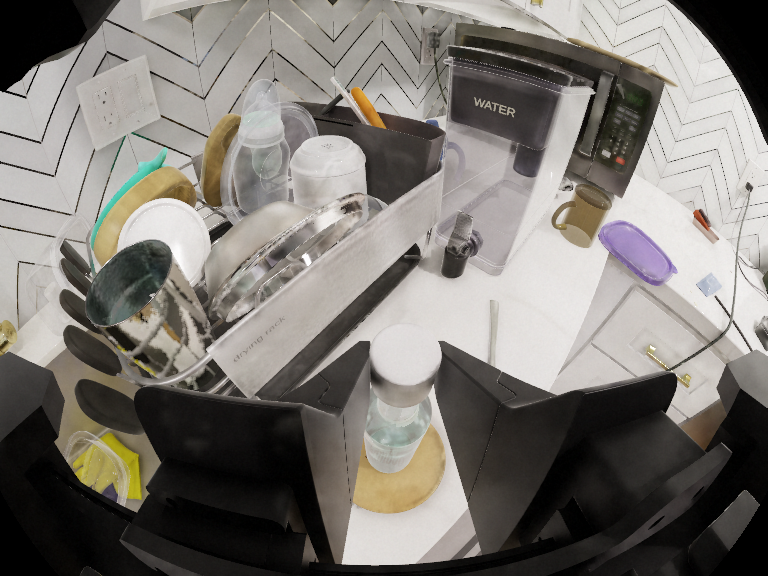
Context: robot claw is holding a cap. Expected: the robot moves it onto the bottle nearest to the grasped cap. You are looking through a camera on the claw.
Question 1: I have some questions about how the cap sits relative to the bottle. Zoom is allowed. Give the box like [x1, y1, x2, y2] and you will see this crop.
[360, 320, 480, 440]
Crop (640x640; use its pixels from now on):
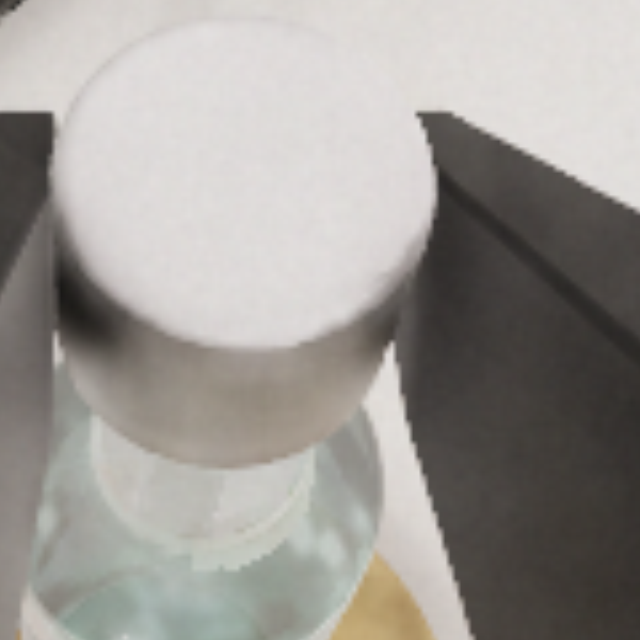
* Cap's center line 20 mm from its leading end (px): (244, 175)
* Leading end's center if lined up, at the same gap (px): (234, 276)
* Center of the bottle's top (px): (217, 370)
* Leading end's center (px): (223, 313)
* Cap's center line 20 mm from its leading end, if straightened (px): (247, 168)
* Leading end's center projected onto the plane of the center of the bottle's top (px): (207, 405)
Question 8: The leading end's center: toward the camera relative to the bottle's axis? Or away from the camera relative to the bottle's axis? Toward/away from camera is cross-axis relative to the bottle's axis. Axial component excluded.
Toward
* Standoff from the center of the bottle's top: 17.1 mm
